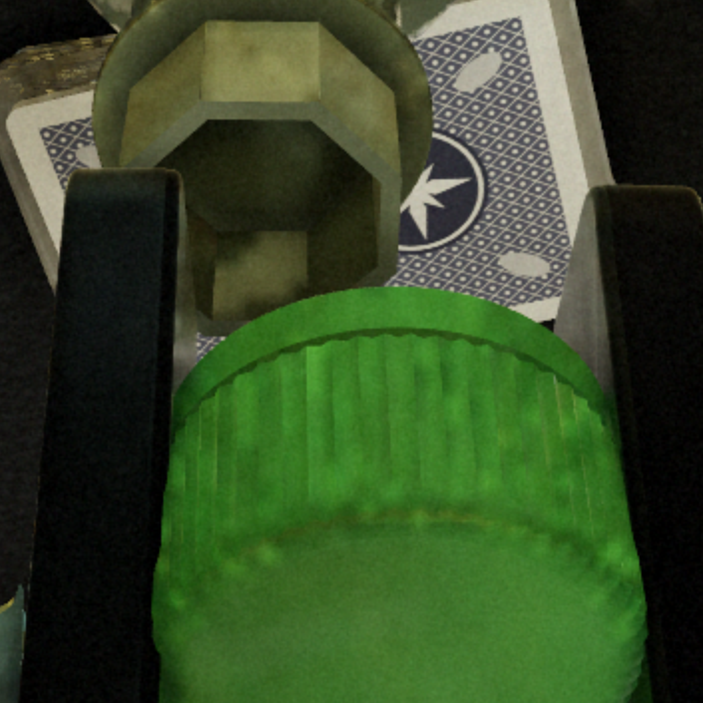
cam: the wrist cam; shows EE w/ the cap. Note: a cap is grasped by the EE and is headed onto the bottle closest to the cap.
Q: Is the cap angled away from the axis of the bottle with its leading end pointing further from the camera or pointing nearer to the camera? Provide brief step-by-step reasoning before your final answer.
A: If it were straight, the cap would be seen about 40° from end-on
It's seen about 47° from end-on
Its rear end leans 47 - 40 = 7° further from the camera, so its leading end points nearer to the camera
Answer: nearer

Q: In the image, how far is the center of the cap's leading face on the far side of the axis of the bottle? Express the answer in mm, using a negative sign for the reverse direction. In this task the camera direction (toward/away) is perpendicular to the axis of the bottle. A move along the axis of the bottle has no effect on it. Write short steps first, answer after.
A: Leading end at [387, 453], bottle at [258, 224]
Gap along the axis ≈ 27.1 mm
Pushed straight on, it lands at [371, 202]
Its miss has a component of 20.0 px nearer to the camera
Scale that way ≈ 11.97 px/mm
Offset = 20.0 / 11.97 = 1.7 mm
Answer: -1.7
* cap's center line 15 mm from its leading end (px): [398, 665]
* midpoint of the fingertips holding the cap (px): [379, 253]
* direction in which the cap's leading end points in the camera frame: [-0.02, -0.64, 0.76]
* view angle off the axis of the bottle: 33 deg
